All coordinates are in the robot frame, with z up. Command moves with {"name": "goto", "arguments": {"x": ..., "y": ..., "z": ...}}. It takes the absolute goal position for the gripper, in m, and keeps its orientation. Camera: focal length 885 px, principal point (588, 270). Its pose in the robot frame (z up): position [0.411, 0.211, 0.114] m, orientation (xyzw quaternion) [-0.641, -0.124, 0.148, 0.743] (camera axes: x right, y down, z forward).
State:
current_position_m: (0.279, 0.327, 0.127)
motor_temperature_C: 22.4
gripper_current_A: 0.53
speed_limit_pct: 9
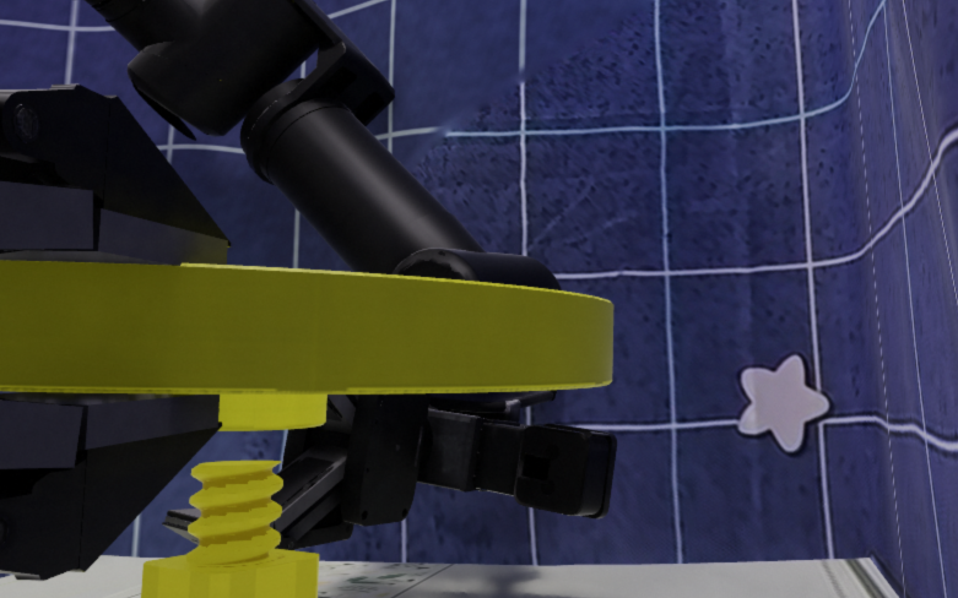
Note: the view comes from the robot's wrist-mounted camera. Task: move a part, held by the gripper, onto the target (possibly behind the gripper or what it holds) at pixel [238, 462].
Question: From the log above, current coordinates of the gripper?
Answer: (0.279, 0.327, 0.127)
